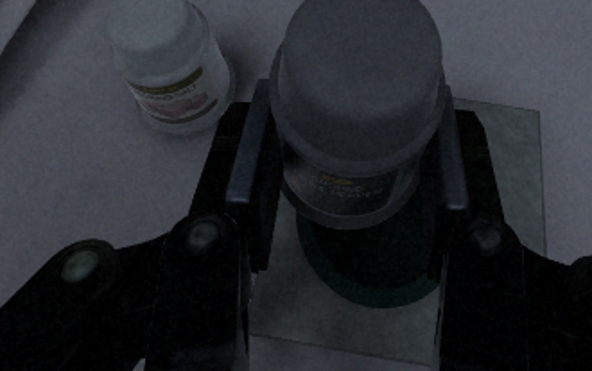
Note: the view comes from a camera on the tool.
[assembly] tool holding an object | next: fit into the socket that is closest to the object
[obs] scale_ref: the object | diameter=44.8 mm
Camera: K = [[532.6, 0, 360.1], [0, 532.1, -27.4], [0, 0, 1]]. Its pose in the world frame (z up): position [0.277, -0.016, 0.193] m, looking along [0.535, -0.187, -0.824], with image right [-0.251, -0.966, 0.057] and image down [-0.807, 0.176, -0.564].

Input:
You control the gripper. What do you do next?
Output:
Move the object 13 mm to the right and 9 mm toward the bottom of the picture. Then slide it straight in.
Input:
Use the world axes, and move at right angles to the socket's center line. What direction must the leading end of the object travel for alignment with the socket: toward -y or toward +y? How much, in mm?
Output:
10 mm -y
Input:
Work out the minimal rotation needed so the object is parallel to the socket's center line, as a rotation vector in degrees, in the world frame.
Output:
[0, 1, 0]
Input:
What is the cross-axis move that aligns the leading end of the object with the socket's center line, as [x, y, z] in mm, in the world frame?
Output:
[-11.9, -10.4, 0.0]
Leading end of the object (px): (348, 145)
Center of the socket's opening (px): (381, 207)
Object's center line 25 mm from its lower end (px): (352, 117)
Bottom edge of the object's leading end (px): (347, 230)
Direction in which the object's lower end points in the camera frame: [-0.06, 0.55, 0.83]
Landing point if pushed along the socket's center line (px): (343, 179)
